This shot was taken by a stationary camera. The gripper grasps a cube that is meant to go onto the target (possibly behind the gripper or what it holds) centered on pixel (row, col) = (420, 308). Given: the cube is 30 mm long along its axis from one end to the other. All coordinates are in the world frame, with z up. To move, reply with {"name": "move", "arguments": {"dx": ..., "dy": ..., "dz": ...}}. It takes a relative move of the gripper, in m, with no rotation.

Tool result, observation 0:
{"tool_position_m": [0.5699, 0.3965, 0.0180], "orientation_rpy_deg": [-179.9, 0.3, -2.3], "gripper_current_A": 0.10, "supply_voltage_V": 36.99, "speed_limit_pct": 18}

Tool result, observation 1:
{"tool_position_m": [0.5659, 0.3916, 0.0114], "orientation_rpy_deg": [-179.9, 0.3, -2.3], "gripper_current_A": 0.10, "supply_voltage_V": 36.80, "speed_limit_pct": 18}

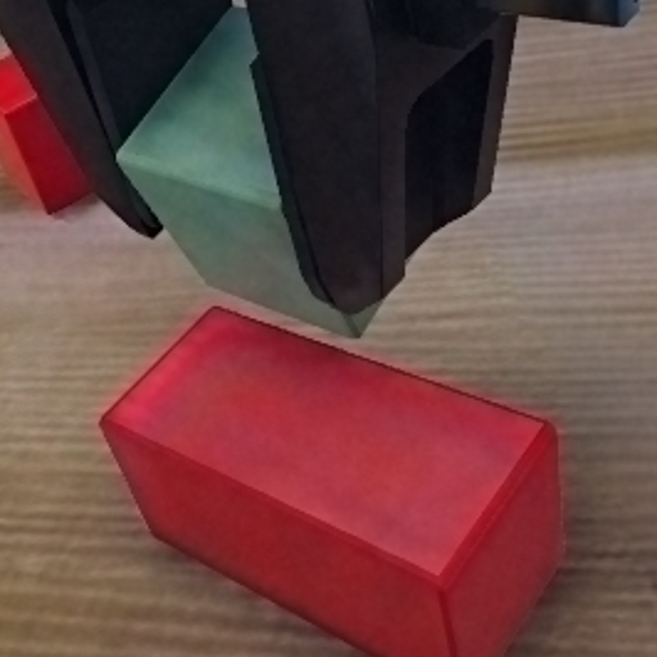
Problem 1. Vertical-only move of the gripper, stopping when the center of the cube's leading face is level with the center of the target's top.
{"name": "move", "arguments": {"dx": 0.0000, "dy": 0.0000, "dz": -0.0130}}

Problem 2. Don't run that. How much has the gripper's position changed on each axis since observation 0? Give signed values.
[-0.0040, -0.0049, -0.0066]
